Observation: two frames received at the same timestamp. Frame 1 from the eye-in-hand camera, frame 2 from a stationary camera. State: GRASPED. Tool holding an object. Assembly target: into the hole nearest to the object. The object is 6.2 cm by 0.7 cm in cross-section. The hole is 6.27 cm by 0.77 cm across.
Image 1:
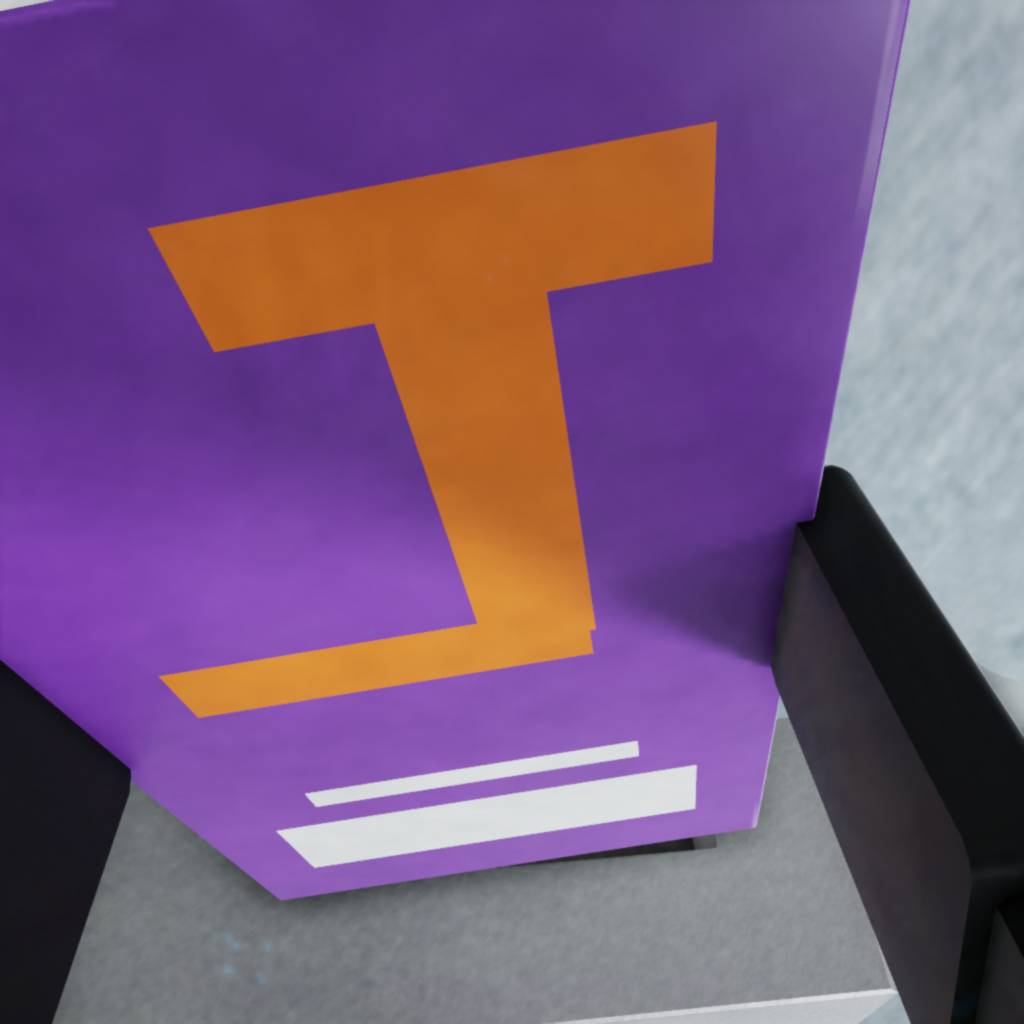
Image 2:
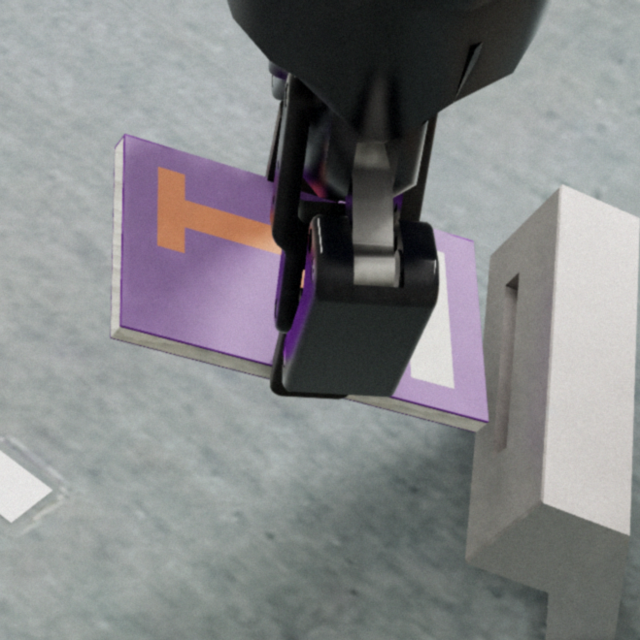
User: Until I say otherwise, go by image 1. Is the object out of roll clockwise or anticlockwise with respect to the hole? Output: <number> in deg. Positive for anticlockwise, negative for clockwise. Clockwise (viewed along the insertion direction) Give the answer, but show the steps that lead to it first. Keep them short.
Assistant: Across its leading end, its midline runs from [280, 873] to [750, 801]
Matched to the hole, that would run from [280, 870] to [751, 804]
So it's rolled about 1° anticlockwise
Final answer: +1

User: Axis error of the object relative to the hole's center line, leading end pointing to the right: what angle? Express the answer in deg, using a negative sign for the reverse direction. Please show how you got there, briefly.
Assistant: Leading end at [512, 837]
50 mm back along its center line: [435, 664]
If it were straight, that would be at [518, 637]
The difference has a component of 82.2 px to the left
At about 11.12 px/mm, that's 82.2 / 11.12 = 7.4 mm
Its back end leans asin(7.4 / 50) = 9° that way, so its leading end points to the right
Final answer: +9

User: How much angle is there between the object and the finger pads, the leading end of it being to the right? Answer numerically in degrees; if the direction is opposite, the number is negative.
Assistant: +1

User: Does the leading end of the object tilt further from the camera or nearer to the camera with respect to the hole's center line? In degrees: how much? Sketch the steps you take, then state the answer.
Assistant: Leading end at [512, 837]
50 mm back along its center line: [435, 664]
If it were straight, that would be at [518, 637]
The difference has a component of 24.8 px nearer to the camera
At about 9.69 px/mm, that's 24.8 / 9.69 = 2.6 mm
Its back end leans asin(2.6 / 50) = 3° that way, so its leading end points further from the camera
Final answer: 3° further

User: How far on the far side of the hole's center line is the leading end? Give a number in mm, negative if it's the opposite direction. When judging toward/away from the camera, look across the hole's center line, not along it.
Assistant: -4.5

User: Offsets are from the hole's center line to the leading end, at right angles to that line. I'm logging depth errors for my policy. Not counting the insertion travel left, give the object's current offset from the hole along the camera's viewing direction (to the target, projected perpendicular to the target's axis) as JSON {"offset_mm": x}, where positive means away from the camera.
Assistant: {"offset_mm": -4.5}
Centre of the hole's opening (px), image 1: [497, 840]
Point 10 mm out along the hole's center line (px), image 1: [496, 814]
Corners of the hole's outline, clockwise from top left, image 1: [277, 833], [706, 796], [717, 847], [274, 888]
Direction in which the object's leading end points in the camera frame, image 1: [0.14, 0.57, 0.81]
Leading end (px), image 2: [475, 334]
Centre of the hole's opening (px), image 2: [506, 363]
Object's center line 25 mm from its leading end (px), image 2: [400, 313]
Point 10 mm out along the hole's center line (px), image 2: [476, 351]
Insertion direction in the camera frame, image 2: [0.89, 0.33, 0.32]
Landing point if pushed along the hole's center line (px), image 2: [515, 350]
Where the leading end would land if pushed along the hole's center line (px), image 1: [511, 872]
